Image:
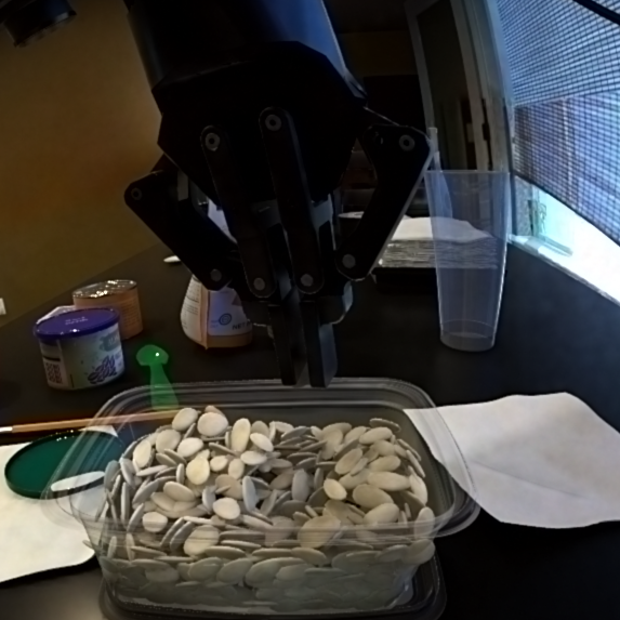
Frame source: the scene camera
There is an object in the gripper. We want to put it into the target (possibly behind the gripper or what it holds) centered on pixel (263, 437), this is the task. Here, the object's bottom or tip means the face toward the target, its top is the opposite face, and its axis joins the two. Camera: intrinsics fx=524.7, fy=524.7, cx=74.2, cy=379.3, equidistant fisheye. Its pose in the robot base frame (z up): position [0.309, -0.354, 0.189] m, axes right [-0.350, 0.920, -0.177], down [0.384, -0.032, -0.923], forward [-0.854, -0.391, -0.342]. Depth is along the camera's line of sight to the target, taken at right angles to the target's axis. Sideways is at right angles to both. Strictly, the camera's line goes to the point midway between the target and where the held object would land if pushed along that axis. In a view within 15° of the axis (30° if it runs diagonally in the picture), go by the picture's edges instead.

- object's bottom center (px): (306, 376)
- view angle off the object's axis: 60°
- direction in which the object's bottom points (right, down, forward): [0.44, 0.83, 0.34]
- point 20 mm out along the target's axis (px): (262, 398)
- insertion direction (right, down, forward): [0.18, 0.92, 0.34]
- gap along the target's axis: 31.9 mm
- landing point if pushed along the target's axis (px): (306, 442)
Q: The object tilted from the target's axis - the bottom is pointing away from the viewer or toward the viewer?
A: away
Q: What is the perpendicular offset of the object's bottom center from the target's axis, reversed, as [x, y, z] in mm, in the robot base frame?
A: [-5.1, -20.1, 0.0]
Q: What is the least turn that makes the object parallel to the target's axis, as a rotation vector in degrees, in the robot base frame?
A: [-14, -7, 0]
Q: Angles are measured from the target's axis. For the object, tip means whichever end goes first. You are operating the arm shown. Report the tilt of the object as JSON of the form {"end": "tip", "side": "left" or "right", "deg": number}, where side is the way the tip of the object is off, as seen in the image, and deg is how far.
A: {"end": "tip", "side": "right", "deg": 14}
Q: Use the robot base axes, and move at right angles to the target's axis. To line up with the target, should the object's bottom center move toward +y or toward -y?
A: -y
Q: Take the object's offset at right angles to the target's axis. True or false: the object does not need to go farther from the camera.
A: False
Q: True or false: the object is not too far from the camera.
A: True
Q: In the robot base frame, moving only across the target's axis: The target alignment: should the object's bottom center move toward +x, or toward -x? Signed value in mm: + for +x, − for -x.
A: -5.1
